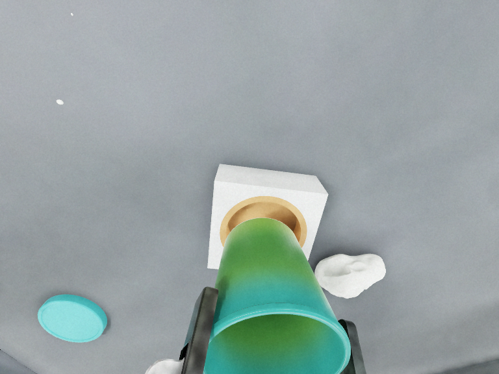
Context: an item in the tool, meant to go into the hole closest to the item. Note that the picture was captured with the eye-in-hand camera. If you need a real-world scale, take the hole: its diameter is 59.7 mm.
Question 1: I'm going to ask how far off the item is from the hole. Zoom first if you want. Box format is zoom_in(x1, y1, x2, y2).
zoom_in(160, 110, 410, 360)
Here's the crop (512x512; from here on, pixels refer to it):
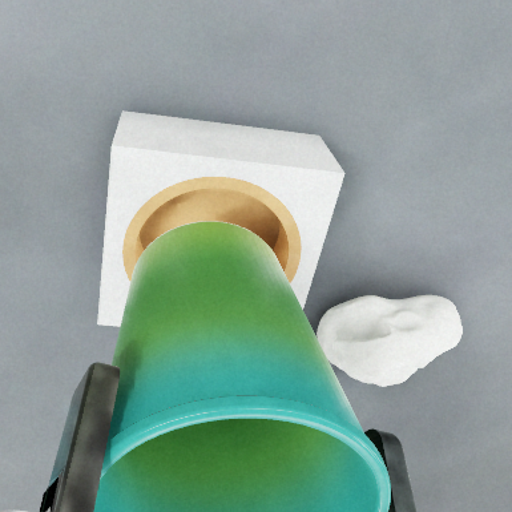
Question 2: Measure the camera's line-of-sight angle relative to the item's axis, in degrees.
39°
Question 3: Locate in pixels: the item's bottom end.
(206, 281)
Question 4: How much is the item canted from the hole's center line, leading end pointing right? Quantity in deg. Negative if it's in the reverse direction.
-1
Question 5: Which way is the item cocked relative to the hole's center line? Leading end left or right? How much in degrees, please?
Left, 1°
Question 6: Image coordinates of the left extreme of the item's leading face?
(133, 288)
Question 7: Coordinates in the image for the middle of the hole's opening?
(211, 255)
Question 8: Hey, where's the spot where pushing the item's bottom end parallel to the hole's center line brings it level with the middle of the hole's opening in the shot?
(203, 249)
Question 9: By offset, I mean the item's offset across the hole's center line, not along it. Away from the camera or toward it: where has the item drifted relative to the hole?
Toward it
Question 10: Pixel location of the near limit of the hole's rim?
(206, 188)
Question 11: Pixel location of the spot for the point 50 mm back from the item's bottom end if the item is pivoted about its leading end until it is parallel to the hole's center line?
(215, 407)
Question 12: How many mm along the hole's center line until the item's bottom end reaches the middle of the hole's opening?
19 mm
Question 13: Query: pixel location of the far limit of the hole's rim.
(216, 314)
